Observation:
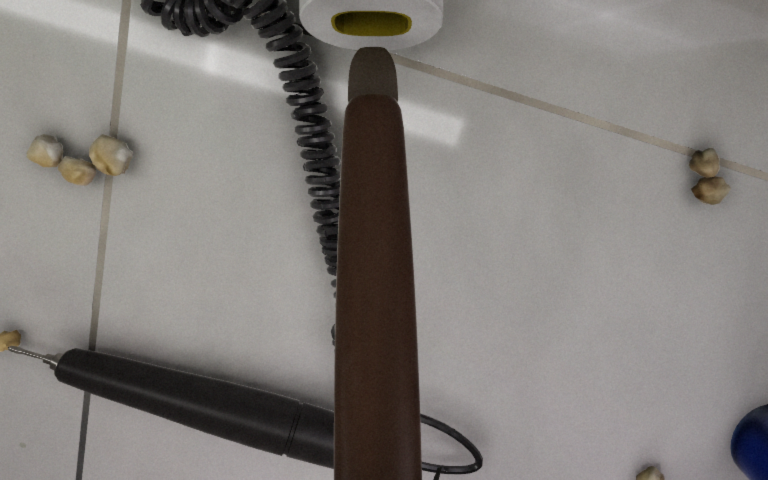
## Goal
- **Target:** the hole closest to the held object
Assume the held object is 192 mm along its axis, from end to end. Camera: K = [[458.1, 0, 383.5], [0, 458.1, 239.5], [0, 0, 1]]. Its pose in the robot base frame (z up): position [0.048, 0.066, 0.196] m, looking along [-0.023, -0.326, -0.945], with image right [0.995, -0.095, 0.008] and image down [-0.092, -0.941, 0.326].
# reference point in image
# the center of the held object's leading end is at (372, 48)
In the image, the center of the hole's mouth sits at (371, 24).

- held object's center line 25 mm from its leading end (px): (373, 109)
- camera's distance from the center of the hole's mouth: 15.6 cm
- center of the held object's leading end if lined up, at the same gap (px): (371, 42)
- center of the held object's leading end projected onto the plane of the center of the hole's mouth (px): (372, 30)
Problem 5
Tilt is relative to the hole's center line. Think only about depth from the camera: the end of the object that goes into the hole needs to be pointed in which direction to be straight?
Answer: Toward the camera
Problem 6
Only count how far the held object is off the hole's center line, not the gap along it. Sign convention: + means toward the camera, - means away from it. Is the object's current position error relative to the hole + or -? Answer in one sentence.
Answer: The error is -.
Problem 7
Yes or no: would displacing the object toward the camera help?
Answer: Yes
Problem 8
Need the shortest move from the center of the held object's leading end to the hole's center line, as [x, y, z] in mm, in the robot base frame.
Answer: [-0.1, 1.2, 3.9]
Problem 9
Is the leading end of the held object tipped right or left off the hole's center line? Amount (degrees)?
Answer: left, 1 degree
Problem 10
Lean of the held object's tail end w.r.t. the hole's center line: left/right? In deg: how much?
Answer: right, 1 degree
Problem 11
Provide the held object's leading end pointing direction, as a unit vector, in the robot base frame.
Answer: [0.05, 0.71, -0.70]
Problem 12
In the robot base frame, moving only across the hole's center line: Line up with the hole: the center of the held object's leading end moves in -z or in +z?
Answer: +z
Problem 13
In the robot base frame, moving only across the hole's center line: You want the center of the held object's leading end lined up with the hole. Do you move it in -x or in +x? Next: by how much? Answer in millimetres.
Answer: -x, 0.1 mm
